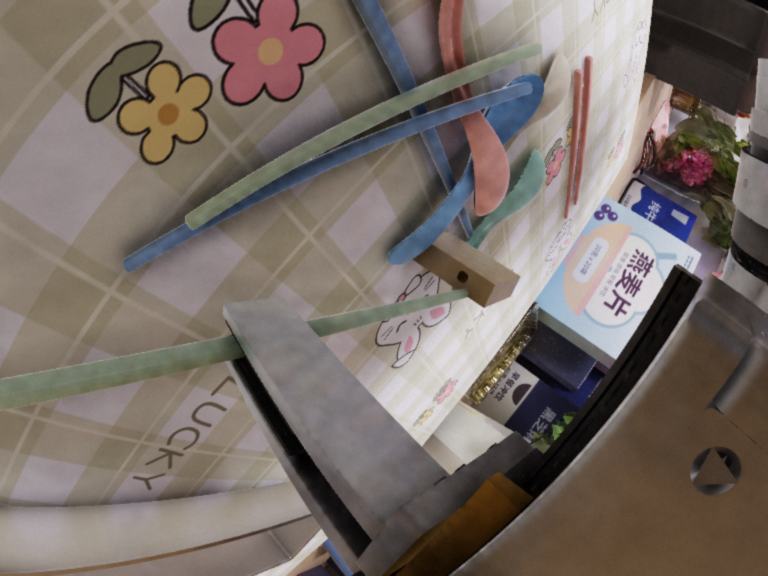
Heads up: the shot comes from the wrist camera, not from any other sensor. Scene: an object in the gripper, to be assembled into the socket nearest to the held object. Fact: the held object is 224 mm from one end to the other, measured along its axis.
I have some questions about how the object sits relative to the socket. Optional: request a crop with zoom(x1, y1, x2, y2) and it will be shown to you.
zoom(410, 250, 510, 350)
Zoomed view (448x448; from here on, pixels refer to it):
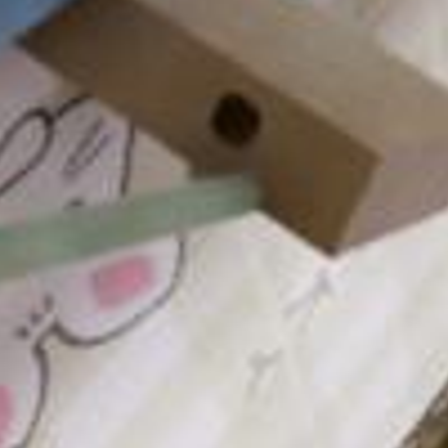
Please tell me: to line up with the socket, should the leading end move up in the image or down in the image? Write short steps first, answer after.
Leading end at (246, 193), socket at (235, 120)
Gap along the axis ≈ 2.3 mm
Pushed straight in, it lands at (255, 190)
Its miss has a component of 72.5 px down in the image
Scale that way ≈ 8.0 px/mm
Offset = 72.5 / 8.0 = 9.1 mm
So: Up
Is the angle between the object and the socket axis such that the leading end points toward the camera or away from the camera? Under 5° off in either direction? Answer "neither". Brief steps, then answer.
Leading end at (246, 193)
30 mm back along its center line: (101, 228)
If it were straight, that would be at (115, 234)
The difference has a component of 12.7 px away from the camera
At about 7.38 px/mm, that's 12.7 / 7.38 = 1.7 mm
Its rear end leans asin(1.7 / 30) = 3° that way, so its leading end points toward the camera
So: neither
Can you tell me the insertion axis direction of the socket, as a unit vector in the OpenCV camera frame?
[0.65, -0.14, 0.75]
